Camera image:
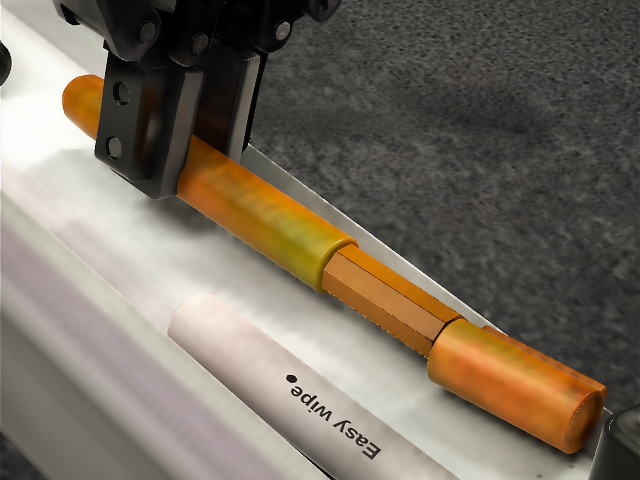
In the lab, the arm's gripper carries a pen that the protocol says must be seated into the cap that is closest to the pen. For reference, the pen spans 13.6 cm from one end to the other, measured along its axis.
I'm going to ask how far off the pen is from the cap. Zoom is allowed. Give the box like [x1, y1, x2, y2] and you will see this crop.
[300, 210, 560, 470]
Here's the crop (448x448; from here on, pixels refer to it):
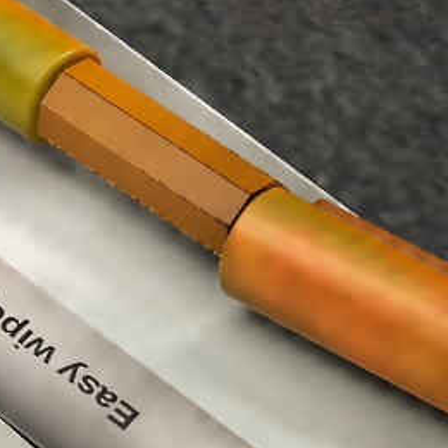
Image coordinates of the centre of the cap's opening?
[254, 242]
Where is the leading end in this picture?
[256, 224]
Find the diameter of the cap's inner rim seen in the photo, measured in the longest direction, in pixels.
109 px
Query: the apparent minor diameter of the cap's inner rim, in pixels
49 px
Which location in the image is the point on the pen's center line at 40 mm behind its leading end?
[48, 86]
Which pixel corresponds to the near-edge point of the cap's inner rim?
[232, 230]
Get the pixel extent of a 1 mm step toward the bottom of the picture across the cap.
7.4
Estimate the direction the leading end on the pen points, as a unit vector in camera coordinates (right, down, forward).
[0.71, 0.46, -0.53]
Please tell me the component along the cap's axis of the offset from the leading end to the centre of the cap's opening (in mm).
2 mm
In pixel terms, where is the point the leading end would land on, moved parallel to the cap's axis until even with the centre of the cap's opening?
[270, 231]
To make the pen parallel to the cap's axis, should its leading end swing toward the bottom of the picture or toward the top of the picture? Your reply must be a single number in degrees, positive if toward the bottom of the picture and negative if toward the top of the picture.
-5
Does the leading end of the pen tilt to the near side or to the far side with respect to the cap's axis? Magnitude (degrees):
near side, 1°
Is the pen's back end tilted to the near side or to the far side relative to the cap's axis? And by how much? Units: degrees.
far side, 1°
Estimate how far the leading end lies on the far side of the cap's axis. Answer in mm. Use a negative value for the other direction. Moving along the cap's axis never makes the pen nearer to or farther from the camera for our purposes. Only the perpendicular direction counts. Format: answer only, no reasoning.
+3
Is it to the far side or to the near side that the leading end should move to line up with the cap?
near side
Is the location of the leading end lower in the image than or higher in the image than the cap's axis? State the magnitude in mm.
higher, 2 mm
